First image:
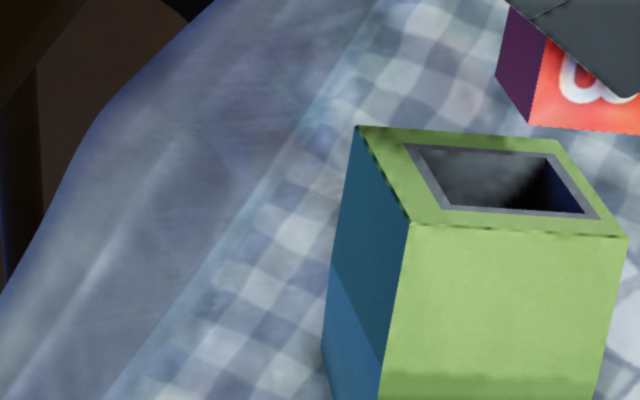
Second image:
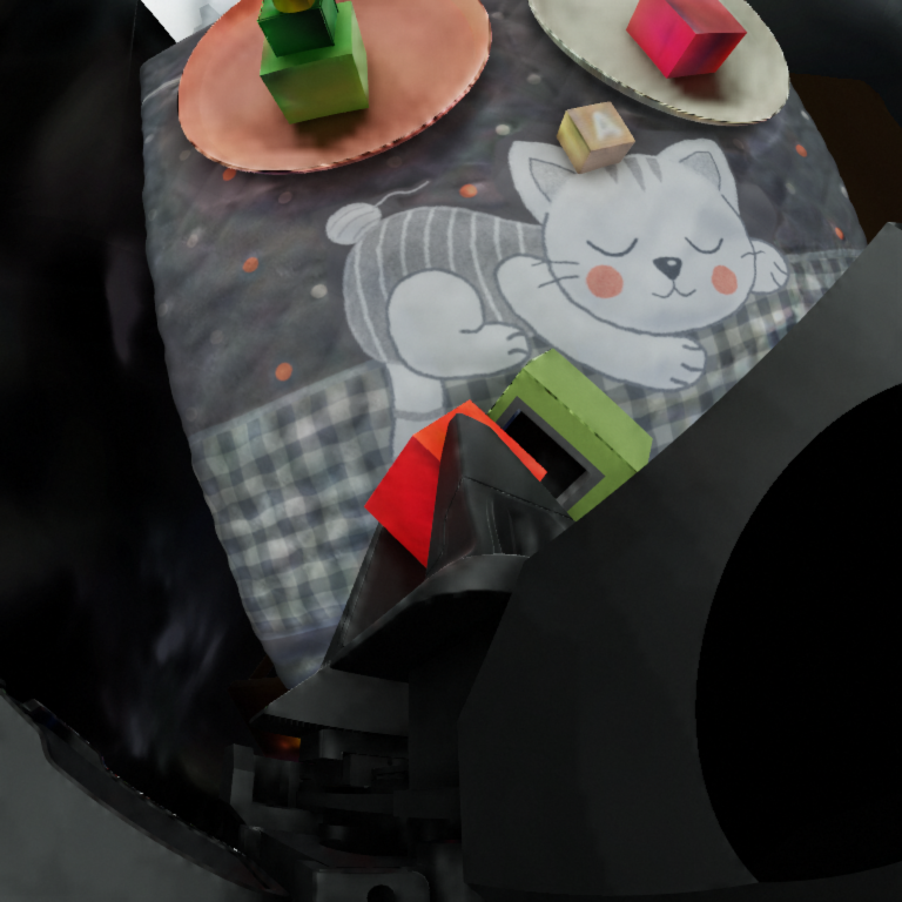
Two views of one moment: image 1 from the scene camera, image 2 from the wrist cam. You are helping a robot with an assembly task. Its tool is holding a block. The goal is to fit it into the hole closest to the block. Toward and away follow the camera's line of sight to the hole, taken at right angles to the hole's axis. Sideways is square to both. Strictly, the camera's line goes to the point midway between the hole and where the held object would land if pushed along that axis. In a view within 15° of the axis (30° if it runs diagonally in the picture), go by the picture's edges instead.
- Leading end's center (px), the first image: (571, 106)
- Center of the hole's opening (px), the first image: (499, 180)
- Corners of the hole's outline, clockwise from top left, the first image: (417, 148), (545, 157), (585, 213), (450, 204)
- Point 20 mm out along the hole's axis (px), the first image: (516, 101)
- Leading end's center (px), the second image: (479, 467)
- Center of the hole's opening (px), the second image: (526, 473)
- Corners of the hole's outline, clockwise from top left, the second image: (518, 408), (592, 475), (532, 530), (466, 470)
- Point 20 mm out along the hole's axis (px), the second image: (505, 500)
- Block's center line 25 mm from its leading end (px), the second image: (438, 506)
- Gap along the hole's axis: 21.4 mm
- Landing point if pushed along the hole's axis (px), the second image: (506, 442)
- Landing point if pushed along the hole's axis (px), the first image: (553, 190)
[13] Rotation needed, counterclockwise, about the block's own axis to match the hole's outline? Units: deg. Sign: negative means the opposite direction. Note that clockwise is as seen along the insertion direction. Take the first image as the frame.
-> 1
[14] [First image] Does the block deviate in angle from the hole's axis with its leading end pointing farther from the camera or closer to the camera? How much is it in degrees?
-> 0°
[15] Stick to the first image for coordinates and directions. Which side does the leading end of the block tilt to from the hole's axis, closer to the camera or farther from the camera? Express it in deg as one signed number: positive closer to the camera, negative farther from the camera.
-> 0
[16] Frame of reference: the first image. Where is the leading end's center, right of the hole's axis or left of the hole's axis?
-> Right
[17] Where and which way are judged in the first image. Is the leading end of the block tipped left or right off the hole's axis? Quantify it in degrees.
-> Left, 1°
